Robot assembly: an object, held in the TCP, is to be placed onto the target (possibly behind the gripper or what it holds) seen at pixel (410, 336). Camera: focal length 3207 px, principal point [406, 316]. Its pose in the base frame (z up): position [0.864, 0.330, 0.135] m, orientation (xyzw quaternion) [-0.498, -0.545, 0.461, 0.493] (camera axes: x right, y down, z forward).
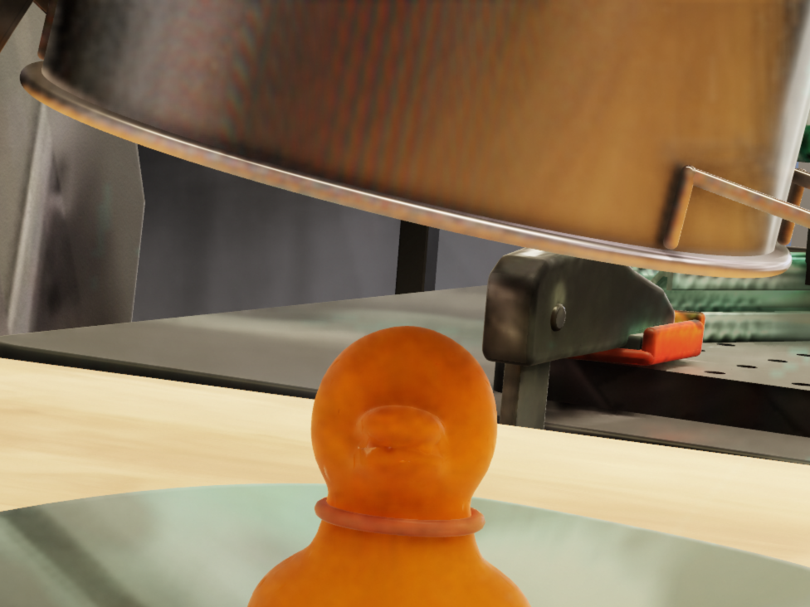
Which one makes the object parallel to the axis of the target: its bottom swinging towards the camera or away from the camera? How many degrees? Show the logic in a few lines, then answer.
If it were straight, the object would be seen about 87° from end-on
It's seen about 84° from end-on
Its top leans 87 - 84 = 3° towards the camera, so its bottom points away from the camera
Answer: 3° towards
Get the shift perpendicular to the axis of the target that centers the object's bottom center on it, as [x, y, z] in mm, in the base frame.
[-6.6, 2.3, 0.0]
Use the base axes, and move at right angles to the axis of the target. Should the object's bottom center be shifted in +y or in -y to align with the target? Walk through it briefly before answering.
Move right ≈ 2.3 mm, along [-0.01, 1.00, 0.00]
Move away from the camera ≈ 6.6 mm, along [-1.00, -0.01, 0.00]
y: 2.3 × 1.0 + 6.6 × -0.01 = 2.2 mm
Answer: +y
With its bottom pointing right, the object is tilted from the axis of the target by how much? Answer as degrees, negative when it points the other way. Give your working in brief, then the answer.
Bottom at [404, 173]
10 mm back along its center line: [423, 94]
If it were straight, that would be at [411, 92]
The difference has a component of 12.8 px right
At about 8.2 px/mm, that's 12.8 / 8.2 = 1.6 mm
Its top leans asin(1.6 / 10) = 9° that way, so its bottom points left
Answer: -9
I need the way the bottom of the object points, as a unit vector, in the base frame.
[-0.06, -0.16, -0.99]
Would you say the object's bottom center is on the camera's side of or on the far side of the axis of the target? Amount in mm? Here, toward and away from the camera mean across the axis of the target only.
6.6 mm to the camera's side
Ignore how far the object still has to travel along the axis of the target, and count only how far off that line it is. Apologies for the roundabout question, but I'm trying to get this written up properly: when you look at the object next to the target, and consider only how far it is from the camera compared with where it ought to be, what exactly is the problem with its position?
It's too close to the camera
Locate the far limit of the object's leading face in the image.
[411, 137]
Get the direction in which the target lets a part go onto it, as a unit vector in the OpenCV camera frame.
[-0.08, 0.99, 0.09]
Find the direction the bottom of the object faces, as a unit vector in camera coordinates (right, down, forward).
[-0.23, 0.96, 0.15]
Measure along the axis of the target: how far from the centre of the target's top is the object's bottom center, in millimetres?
20.5 mm
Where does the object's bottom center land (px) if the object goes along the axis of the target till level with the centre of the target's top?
[391, 339]
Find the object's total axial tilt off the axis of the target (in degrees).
10
